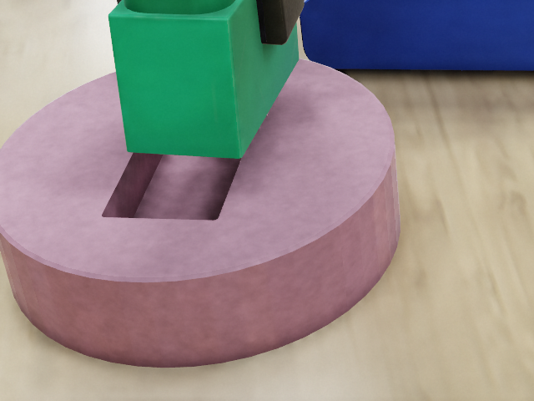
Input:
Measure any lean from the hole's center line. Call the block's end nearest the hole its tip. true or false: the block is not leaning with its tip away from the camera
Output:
true
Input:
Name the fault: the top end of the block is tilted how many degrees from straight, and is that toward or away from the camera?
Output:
5.2 degrees away from the camera
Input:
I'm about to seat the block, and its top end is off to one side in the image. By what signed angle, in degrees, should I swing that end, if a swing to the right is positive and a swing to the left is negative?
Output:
-3.2°
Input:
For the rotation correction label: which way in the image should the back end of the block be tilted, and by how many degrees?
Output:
Left, 3.2°
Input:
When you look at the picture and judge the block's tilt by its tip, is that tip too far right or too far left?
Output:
The tip is too far left.
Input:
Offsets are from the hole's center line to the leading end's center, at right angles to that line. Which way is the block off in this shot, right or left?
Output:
It's off to the right.
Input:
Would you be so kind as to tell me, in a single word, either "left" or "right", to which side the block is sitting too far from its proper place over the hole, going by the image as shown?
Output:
right
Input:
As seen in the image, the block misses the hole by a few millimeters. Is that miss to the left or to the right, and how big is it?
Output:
To the right, 10.2 mm
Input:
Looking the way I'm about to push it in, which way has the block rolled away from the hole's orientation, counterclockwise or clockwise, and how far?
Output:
Clockwise, 2.6°.
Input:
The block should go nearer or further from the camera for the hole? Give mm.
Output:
Nearer, 2.1 mm.
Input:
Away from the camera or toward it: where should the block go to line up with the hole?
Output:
Toward it
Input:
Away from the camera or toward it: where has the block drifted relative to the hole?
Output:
Away from it
